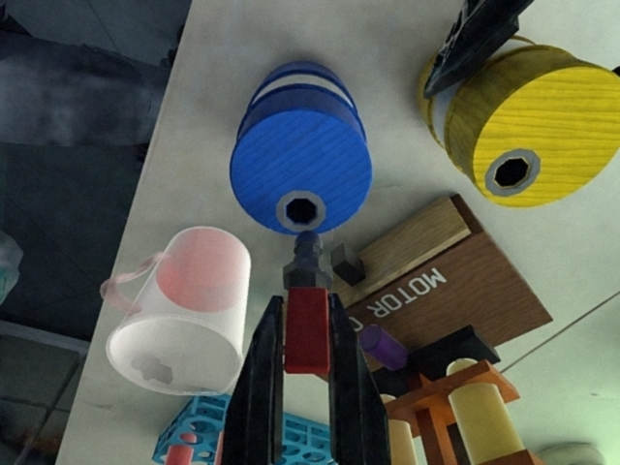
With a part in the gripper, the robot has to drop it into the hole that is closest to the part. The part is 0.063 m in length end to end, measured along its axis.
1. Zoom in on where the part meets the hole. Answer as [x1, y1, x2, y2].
[220, 160, 390, 330]
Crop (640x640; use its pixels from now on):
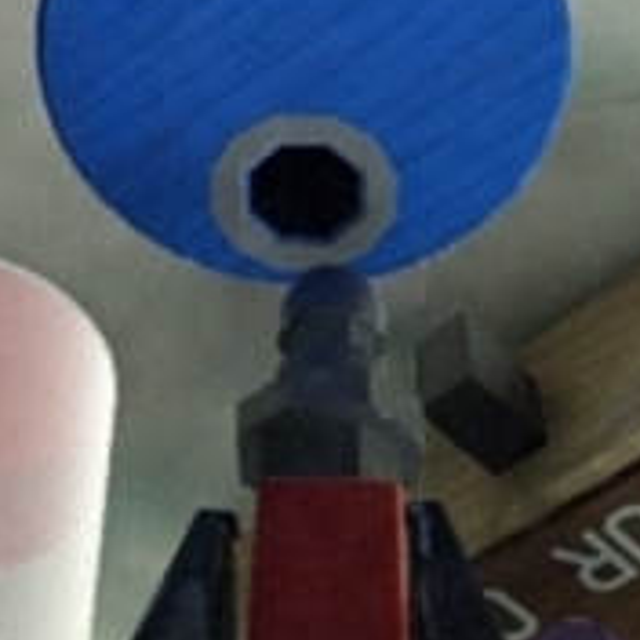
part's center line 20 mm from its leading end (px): [330, 432]
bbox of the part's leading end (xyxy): [286, 260, 376, 321]
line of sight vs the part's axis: 47°
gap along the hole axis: 11.5 mm
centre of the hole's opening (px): [304, 196]
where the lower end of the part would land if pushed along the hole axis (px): [331, 234]
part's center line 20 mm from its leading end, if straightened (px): [332, 408]
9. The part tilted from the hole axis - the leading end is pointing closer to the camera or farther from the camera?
closer
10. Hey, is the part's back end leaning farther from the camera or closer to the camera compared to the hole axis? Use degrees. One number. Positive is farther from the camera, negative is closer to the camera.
10
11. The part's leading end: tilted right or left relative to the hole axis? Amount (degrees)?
1° right
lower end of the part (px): [331, 291]
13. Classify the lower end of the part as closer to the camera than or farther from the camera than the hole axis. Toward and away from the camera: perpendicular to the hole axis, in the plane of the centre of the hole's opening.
farther
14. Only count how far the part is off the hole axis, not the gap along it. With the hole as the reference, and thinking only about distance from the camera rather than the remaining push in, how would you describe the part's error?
Further from the camera than the target
